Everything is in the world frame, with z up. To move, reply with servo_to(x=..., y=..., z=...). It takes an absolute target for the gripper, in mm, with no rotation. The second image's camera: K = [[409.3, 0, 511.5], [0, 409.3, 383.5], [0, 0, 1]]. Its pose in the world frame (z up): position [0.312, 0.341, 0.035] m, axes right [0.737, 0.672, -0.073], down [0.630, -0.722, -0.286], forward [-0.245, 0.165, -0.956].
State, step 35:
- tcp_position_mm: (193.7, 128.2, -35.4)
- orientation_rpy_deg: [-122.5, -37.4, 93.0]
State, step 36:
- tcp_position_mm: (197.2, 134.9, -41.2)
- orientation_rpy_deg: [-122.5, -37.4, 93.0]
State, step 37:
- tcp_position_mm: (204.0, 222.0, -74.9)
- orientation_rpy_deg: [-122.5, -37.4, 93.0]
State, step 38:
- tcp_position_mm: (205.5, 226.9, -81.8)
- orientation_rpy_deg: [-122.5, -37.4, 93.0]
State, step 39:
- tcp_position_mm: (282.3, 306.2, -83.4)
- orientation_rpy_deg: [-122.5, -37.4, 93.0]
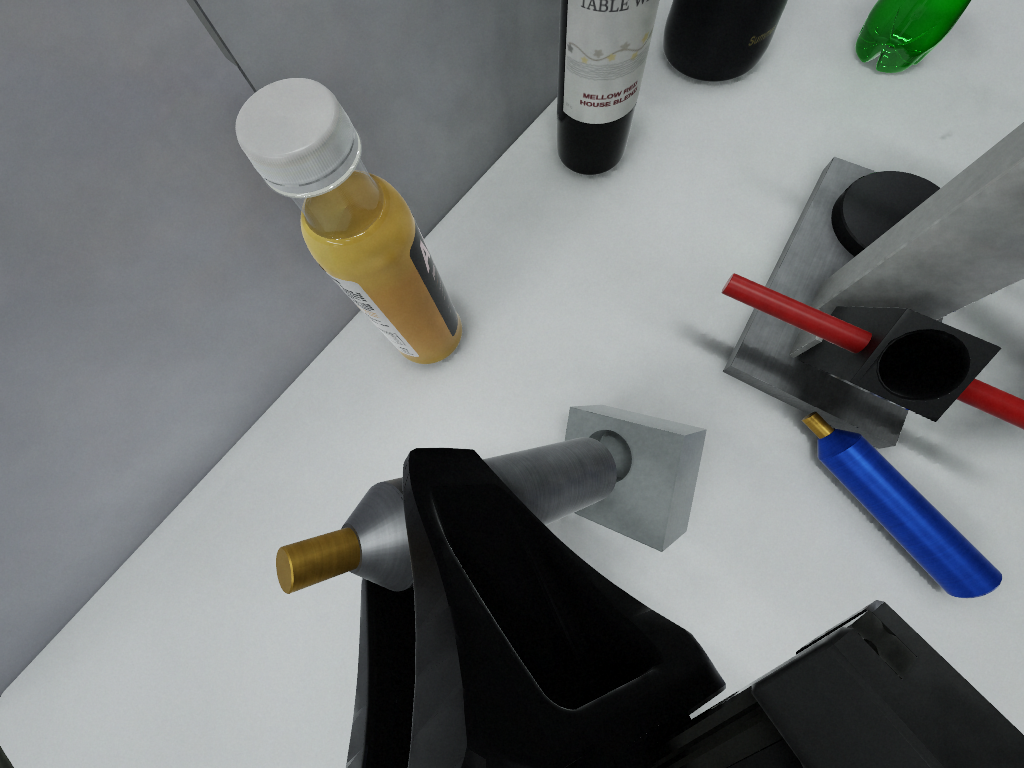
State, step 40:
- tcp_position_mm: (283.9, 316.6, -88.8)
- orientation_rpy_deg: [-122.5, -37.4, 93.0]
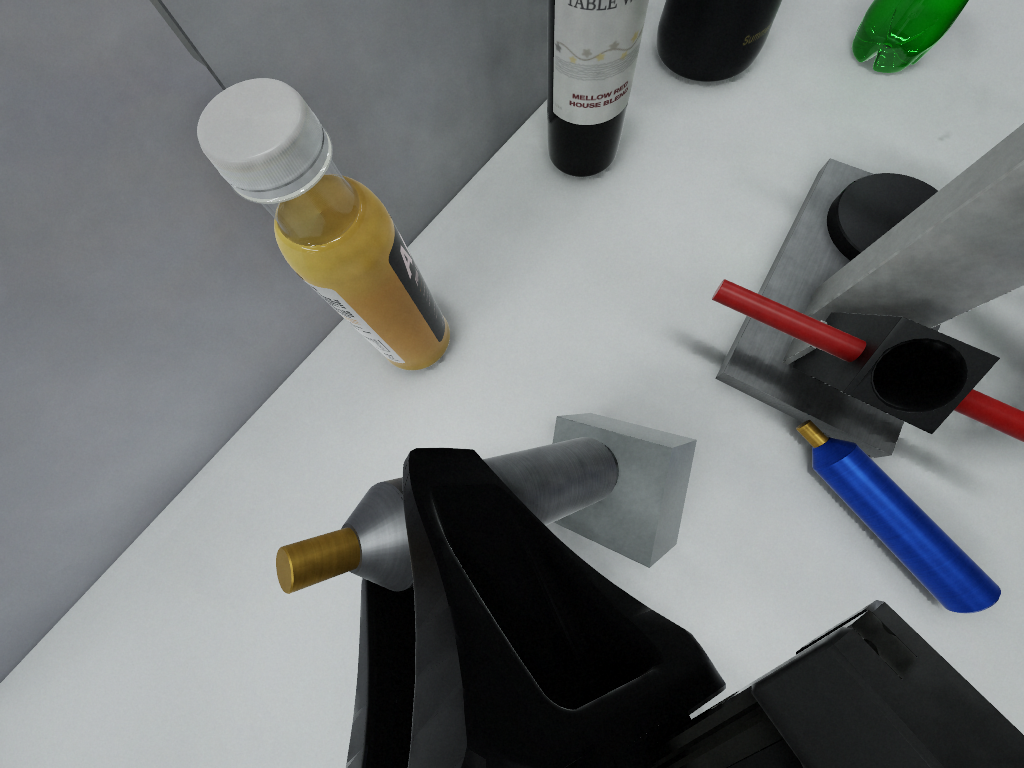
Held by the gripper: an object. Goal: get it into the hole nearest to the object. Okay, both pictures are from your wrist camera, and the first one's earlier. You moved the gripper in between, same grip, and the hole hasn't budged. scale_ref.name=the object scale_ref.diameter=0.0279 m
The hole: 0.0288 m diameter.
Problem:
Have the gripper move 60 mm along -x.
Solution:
servo_to(x=223.9, y=316.6, z=-88.8)
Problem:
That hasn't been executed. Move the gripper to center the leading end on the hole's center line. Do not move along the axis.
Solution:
servo_to(x=276.5, y=305.0, z=-99.8)
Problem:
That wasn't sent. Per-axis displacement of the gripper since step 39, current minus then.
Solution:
(1.6, 10.4, -5.4)
